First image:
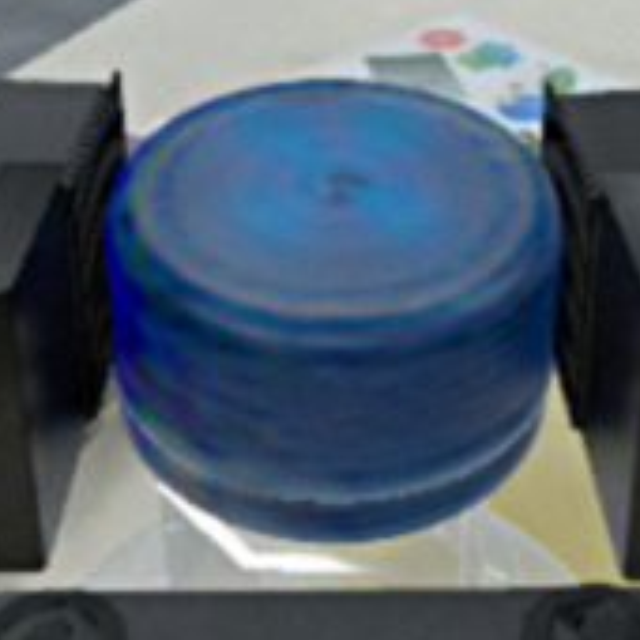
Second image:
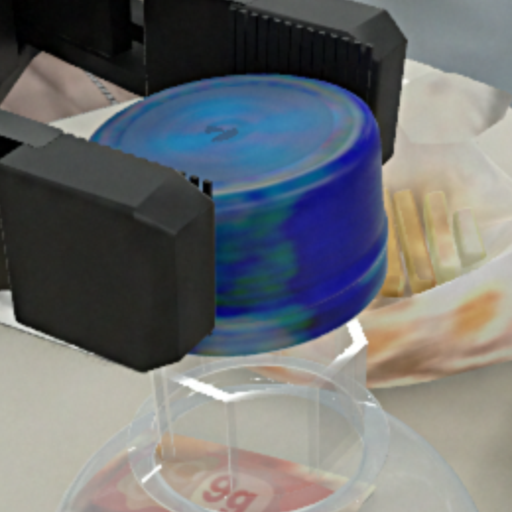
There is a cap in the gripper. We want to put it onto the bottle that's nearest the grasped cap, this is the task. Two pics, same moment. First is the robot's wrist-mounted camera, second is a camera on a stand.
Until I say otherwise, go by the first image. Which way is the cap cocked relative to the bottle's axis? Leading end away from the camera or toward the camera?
Away
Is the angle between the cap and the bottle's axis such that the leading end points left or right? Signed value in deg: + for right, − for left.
-1
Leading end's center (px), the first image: [331, 374]
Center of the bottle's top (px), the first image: [327, 446]
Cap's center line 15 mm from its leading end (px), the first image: [334, 210]
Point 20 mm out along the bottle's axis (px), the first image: [325, 229]
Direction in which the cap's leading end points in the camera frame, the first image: [-0.02, 0.85, 0.53]
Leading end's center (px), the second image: [245, 276]
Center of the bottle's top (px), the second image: [252, 332]
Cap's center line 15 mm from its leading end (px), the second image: [229, 150]
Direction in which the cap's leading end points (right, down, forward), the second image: [0.12, 0.74, 0.66]
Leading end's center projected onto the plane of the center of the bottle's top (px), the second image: [247, 332]
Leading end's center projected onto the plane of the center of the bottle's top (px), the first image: [332, 450]
